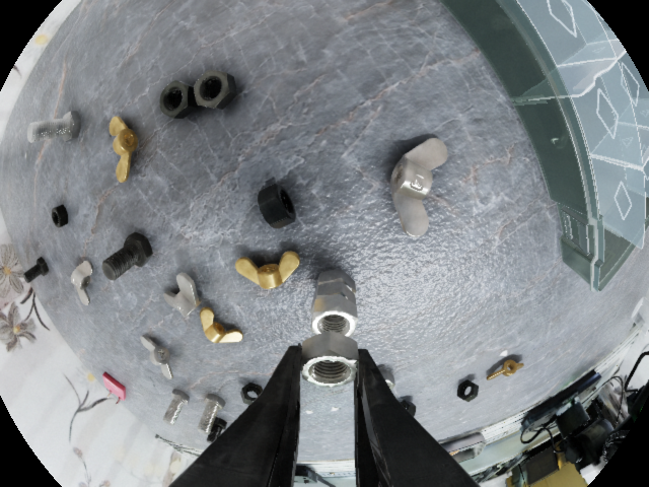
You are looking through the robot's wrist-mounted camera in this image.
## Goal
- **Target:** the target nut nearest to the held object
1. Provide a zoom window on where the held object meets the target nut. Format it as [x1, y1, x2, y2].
[260, 250, 400, 390]
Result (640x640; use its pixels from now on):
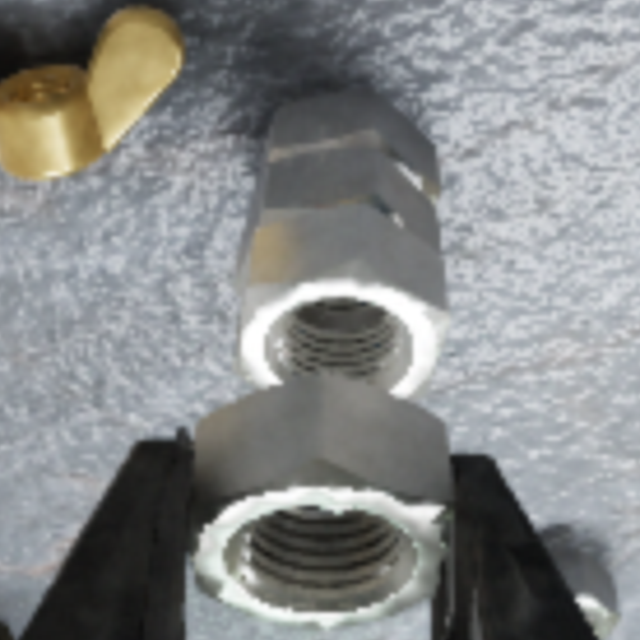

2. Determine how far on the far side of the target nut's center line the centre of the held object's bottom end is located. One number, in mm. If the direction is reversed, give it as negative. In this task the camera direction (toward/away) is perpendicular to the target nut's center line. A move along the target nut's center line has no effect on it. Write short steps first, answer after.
Leading end at [321, 459], target nut at [337, 352]
Gap along the axis ≈ 21.1 mm
Pushed straight on, it lands at [326, 320]
Its miss has a component of 31.8 px to the near side
Scale that way ≈ 6.43 px/mm
Offset = 31.8 / 6.43 = 4.9 mm
Final answer: -4.9

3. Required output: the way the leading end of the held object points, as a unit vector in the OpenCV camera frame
[0.02, -0.40, 0.92]
